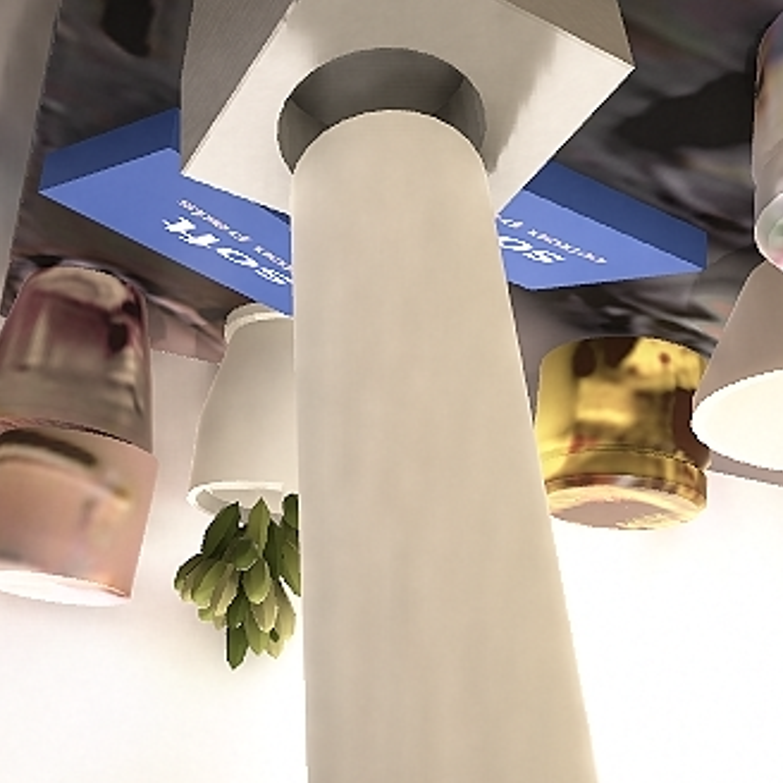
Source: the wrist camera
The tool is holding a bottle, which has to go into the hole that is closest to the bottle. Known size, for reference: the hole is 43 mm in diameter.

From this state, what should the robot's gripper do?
Swing the bottle's rear end 8° away from the camera, pivoting on its leading end. Move the bottle 12.7 mm toward the camera. Then slide it straight in.
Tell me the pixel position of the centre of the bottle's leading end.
(389, 195)
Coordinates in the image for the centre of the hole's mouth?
(382, 133)
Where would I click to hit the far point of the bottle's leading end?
(397, 270)
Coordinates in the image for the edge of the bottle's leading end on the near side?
(379, 110)
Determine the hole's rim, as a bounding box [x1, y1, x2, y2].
[277, 48, 485, 207]
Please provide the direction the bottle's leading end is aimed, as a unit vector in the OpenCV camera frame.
[-0.09, -0.76, 0.64]
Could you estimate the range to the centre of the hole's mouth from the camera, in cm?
27.8 cm
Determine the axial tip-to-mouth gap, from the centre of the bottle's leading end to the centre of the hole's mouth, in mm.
5.2 mm
